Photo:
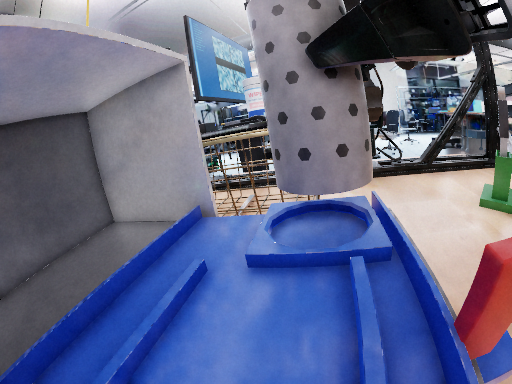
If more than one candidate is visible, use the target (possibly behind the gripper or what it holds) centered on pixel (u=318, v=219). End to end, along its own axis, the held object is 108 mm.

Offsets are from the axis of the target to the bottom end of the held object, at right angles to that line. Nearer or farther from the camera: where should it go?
nearer

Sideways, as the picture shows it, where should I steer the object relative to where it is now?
Further left
